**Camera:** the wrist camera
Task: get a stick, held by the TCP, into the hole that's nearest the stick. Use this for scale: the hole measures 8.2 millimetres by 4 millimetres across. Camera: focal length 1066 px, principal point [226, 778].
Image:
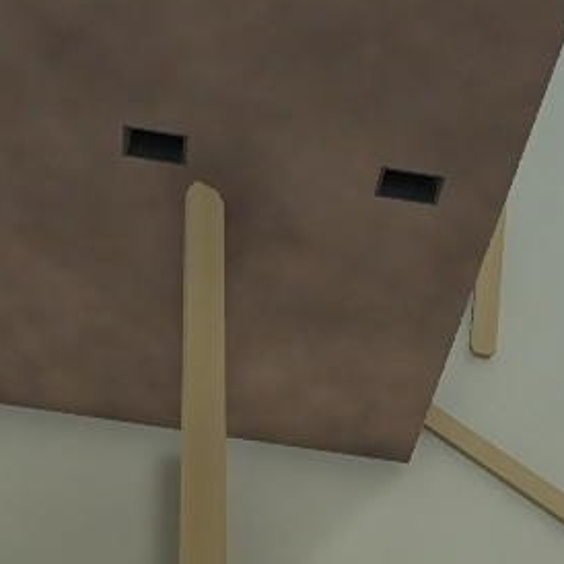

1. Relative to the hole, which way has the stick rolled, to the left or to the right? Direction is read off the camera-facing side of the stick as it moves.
Right
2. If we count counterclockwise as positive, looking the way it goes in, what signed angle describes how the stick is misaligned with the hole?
-21°
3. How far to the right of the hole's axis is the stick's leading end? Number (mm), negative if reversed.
8.1
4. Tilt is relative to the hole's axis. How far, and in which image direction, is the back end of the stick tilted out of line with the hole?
6° to the right
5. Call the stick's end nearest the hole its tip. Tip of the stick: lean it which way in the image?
Right
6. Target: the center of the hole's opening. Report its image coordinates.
[155, 145]
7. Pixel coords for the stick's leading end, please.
[204, 189]
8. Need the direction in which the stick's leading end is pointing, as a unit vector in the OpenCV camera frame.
[-0.01, -0.91, 0.42]
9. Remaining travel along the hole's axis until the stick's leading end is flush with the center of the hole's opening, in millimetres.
8.5 mm
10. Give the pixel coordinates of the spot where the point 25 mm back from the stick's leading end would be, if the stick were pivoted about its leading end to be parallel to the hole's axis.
[185, 312]
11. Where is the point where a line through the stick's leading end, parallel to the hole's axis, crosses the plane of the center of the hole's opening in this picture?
[210, 151]
